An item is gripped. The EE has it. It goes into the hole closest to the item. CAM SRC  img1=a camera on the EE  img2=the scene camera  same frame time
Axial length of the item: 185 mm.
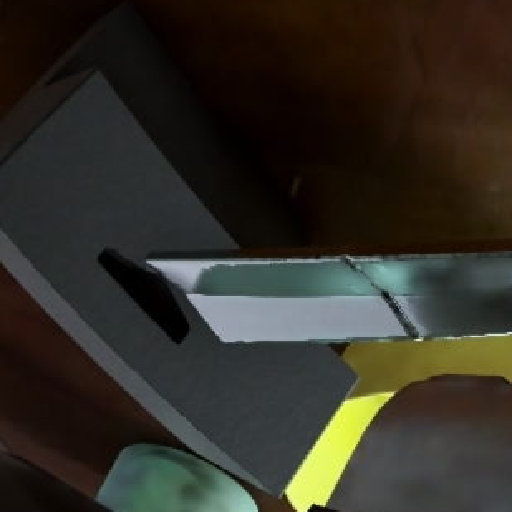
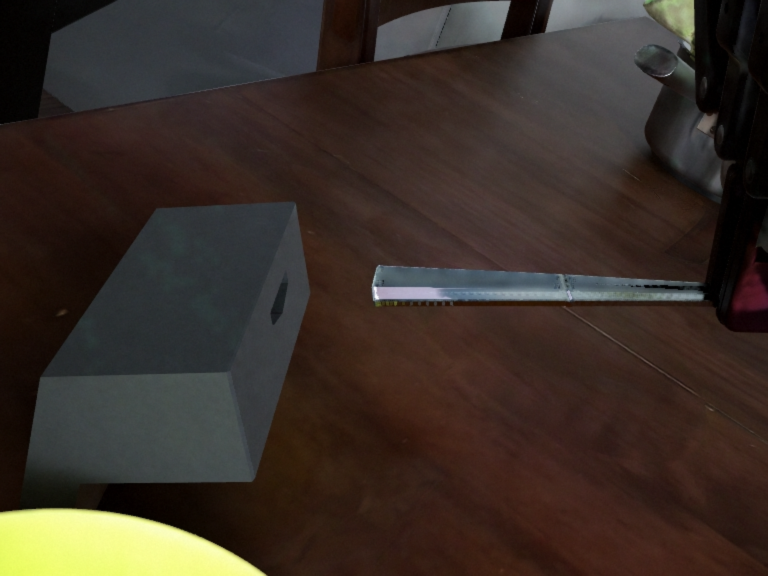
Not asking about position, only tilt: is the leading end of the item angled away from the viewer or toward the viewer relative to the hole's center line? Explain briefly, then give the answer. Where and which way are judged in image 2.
If it were straight, the item would be seen about 82° from end-on
It's seen about 87° from end-on
Its tail end leans 87 - 82 = 5° away from the viewer, so its leading end points toward the viewer
Answer: toward
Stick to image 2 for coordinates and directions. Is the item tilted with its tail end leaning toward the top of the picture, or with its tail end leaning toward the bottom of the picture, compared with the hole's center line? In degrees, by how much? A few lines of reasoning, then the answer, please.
Leading end at x=371, y=287
50 mm back along its center line: x=565, y=290
If it were straight, that would be at x=567, y=280
The difference has a component of 9.6 px toward the bottom of the picture
At about 3.92 px/mm, that's 9.6 / 3.92 = 2.4 mm
Its tail end leans asin(2.4 / 50) = 3° that way, so its leading end points toward the top of the picture
Answer: 3° down
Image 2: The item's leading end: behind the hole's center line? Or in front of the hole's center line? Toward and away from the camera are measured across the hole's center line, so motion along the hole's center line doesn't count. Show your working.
Image 2: leading end at x=371, y=287, hole at x=280, y=301
Image 1: leading end at x=186, y=295, hole at x=149, y=289
Let g be the gap along the axis, d the offset away from image 2's camera, and s the offset downward in image 2
s ≈ -2.7 mm
In image 2 it looks 23.7 mm out along the axis: 0.97 g + 0.24 d = 23.7
In image 1 it looks -0.6 mm across the axis (down is positive): -0.88 d - 0.48 s = -0.6
Solving: g = 23.9 mm, d = 2.2 mm
Answer: behind
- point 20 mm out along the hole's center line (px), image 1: x=194, y=301
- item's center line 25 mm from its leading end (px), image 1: x=267, y=294
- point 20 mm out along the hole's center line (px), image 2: x=356, y=298
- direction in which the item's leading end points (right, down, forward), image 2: [-1.00, -0.01, 0.04]
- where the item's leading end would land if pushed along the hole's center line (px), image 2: x=282, y=291
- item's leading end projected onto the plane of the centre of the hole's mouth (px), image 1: x=133, y=281
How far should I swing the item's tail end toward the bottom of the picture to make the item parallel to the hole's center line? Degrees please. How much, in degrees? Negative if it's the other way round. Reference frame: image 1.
+6
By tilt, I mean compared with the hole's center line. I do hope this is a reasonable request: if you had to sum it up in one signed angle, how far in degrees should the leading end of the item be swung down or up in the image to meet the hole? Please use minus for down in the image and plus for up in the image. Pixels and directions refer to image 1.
+6°
